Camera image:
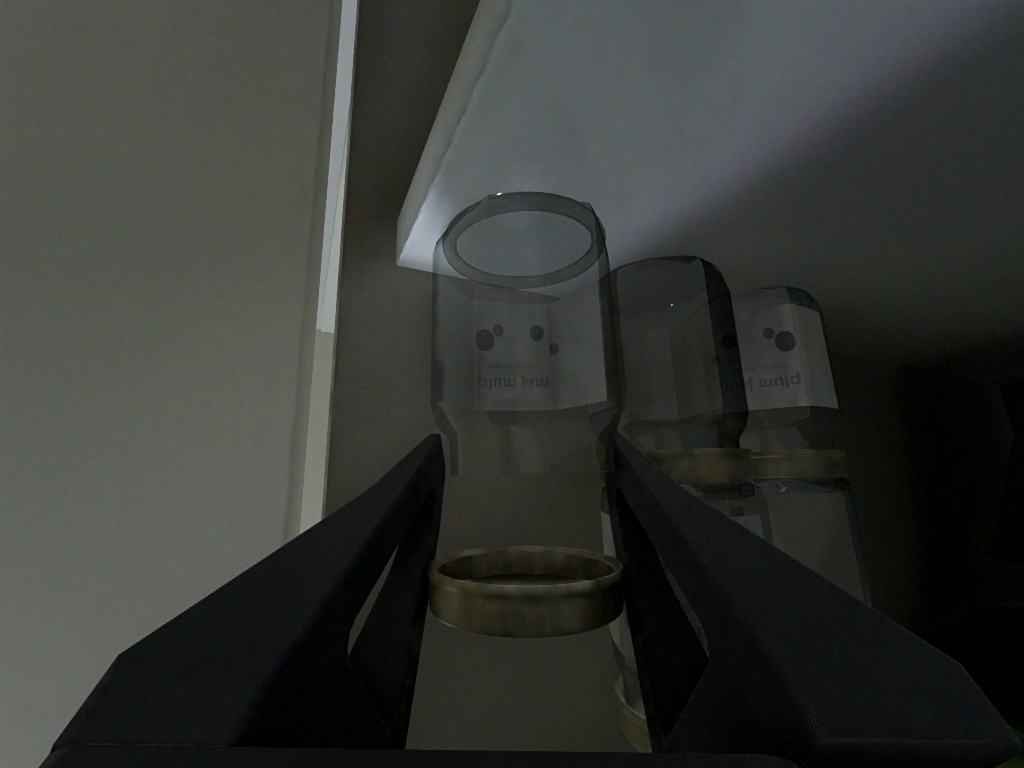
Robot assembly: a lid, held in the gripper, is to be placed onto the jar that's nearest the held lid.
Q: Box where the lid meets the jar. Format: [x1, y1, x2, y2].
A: [410, 410, 700, 700]
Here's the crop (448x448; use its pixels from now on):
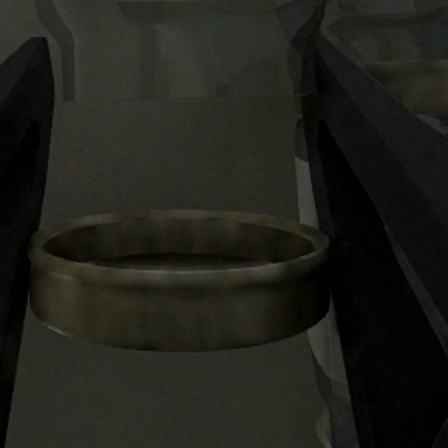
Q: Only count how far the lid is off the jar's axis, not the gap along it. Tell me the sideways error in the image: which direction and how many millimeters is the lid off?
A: Left, 2.5 mm
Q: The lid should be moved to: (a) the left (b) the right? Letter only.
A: b
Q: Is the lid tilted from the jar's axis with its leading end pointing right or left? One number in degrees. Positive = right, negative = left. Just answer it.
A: +1
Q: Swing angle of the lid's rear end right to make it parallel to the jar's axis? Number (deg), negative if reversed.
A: +1
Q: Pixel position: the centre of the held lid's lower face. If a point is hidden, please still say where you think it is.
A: (178, 233)
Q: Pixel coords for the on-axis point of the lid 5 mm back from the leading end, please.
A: (178, 266)
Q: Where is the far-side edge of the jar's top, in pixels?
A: (187, 99)
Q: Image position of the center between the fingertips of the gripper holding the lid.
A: (176, 61)
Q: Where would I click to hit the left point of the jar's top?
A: (64, 101)
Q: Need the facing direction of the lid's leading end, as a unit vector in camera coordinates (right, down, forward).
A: [0.00, -0.98, 0.21]
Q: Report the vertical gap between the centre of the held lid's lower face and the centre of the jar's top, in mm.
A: 21.2
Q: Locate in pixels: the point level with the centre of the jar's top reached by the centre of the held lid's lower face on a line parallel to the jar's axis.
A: (174, 99)
